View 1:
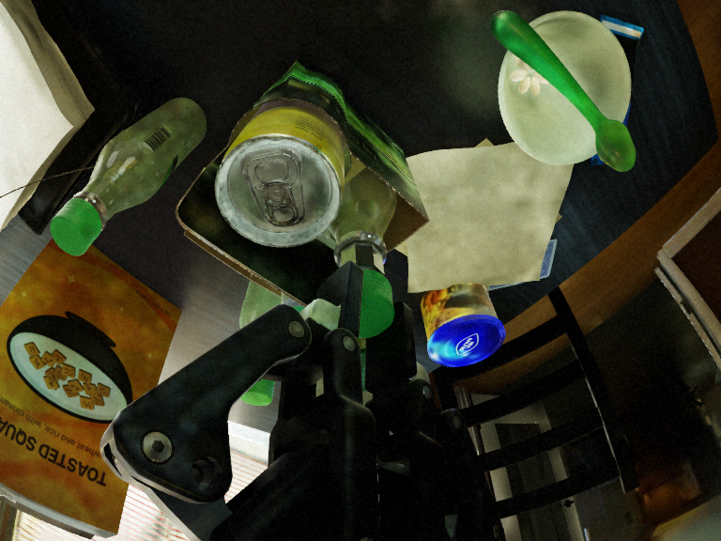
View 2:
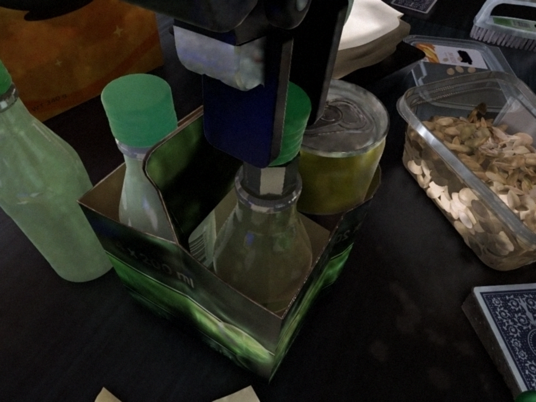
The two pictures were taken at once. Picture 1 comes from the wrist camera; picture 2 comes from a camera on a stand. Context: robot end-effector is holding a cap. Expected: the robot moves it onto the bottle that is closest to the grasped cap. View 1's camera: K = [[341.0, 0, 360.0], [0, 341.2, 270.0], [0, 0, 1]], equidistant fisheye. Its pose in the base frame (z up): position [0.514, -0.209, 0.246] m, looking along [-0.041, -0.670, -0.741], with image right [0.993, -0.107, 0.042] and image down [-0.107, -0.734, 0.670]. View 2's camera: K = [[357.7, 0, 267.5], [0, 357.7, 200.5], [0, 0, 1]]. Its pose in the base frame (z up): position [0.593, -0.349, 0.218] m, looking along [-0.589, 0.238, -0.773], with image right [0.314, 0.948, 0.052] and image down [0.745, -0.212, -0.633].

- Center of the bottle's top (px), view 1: [362, 280]
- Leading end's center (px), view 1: [362, 290]
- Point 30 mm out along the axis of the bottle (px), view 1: [365, 333]
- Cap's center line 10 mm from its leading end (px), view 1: [363, 304]
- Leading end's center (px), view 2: [260, 142]
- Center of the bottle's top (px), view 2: [271, 147]
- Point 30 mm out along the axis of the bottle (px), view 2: [277, 66]
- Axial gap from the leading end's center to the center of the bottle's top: 3 mm
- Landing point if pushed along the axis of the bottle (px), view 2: [260, 148]
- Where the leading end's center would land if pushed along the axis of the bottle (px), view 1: [361, 286]

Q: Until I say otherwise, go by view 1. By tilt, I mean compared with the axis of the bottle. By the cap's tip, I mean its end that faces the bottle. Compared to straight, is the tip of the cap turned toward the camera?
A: No

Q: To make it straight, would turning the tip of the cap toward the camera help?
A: Yes

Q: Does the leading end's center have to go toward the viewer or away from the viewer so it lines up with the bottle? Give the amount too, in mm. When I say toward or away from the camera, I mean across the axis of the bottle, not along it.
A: 4 mm toward

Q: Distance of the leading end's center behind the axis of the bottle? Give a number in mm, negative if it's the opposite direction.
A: +4

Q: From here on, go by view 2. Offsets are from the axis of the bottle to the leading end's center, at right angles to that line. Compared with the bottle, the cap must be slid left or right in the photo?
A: Right

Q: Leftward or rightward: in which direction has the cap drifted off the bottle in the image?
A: Leftward
